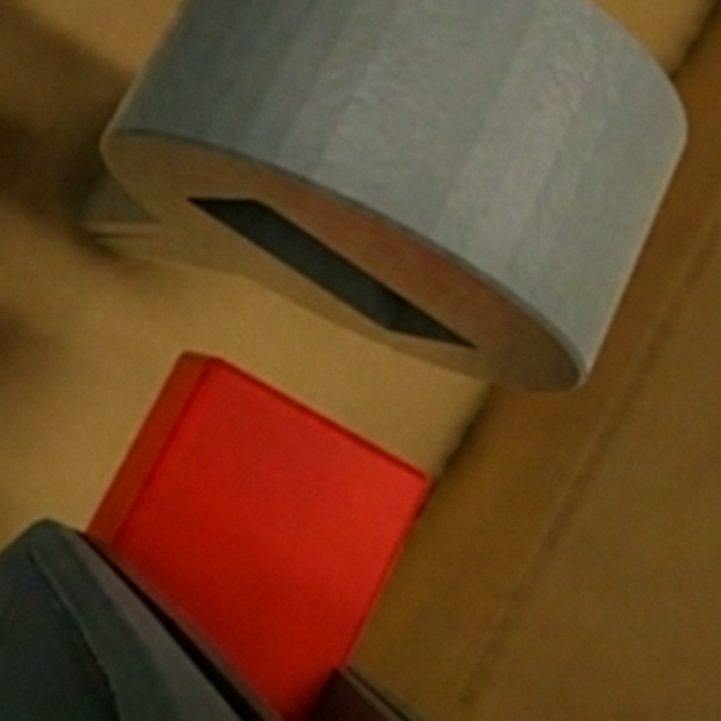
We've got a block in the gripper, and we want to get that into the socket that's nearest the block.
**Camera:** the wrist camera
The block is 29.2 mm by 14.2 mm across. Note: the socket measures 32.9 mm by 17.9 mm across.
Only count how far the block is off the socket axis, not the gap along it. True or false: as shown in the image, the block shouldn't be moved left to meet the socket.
False
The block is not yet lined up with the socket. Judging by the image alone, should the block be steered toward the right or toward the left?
Toward the left
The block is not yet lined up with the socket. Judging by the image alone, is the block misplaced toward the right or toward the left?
Toward the right
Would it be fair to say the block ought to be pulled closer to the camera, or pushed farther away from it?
pulled
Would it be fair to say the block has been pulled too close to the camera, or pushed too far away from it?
pushed
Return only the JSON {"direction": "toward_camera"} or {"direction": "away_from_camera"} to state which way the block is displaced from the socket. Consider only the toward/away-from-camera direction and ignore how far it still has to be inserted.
{"direction": "away_from_camera"}
